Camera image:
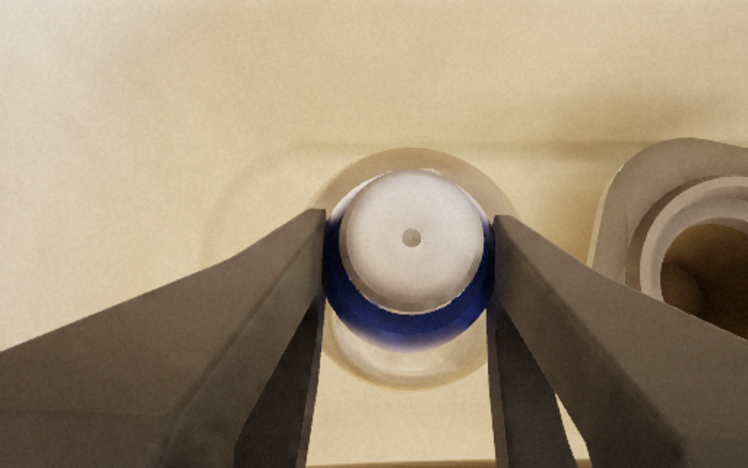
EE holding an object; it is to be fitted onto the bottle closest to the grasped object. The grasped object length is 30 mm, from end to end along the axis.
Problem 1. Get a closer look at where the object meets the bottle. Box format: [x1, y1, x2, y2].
[250, 118, 600, 468]
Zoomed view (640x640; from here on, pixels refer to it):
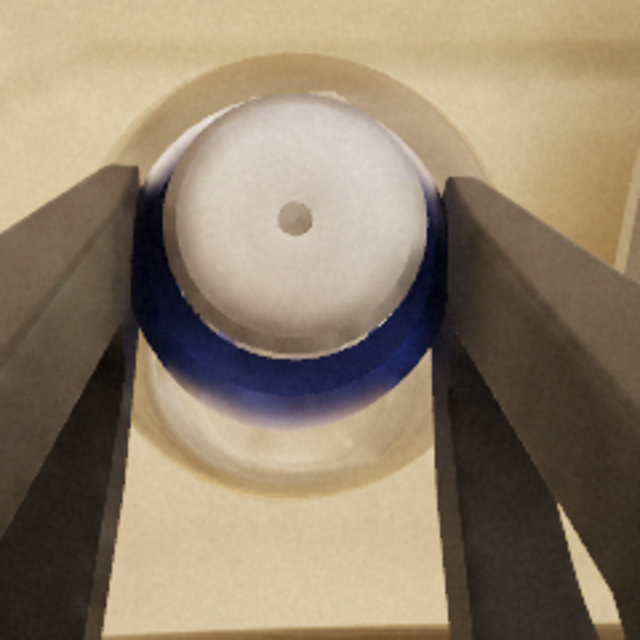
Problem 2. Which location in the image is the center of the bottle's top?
(300, 191)
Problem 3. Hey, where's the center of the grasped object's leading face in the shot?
(286, 279)
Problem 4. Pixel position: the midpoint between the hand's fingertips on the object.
(288, 235)
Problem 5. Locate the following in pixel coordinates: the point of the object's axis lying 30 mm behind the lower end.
(295, 218)
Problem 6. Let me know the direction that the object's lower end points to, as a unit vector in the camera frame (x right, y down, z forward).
[0.02, 0.18, 0.98]
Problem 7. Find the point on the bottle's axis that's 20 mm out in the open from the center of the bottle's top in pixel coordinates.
(305, 145)
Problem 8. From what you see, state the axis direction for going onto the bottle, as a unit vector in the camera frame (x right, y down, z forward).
[0.03, 0.18, 0.98]
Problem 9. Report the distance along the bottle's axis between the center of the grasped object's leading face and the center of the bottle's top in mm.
Can't tell exactly from nearly end-on: about 10 to 26 mm. A look from the side would help.
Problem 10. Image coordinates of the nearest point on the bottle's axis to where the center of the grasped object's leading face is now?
(303, 165)
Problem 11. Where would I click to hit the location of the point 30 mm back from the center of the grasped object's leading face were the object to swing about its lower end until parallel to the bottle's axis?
(291, 218)
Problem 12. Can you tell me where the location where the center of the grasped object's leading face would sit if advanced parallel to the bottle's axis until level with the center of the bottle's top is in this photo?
(284, 296)
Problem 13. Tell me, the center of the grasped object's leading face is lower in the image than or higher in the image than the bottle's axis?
lower
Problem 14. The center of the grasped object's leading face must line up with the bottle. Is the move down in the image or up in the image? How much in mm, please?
up, 10 mm
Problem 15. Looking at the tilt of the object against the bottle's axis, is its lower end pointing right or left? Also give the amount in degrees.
left, 1°
